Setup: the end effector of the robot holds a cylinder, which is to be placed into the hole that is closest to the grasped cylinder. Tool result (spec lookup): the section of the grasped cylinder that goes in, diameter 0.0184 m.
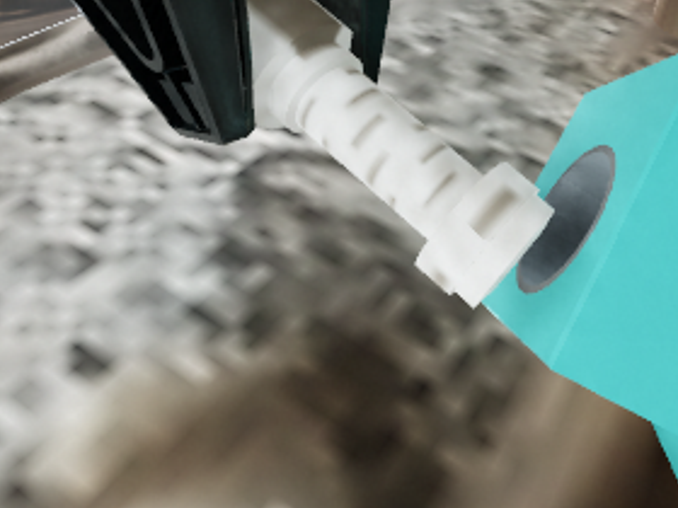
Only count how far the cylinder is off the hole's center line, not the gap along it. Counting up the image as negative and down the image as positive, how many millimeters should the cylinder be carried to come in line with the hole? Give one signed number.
-9 mm

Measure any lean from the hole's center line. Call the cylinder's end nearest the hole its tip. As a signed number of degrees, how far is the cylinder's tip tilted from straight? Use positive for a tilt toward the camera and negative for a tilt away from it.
+19°

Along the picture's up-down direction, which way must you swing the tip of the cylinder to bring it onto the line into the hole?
Upward

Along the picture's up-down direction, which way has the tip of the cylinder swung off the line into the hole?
Downward

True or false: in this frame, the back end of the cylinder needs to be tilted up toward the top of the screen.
False

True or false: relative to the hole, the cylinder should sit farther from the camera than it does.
True

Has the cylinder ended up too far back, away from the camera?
No
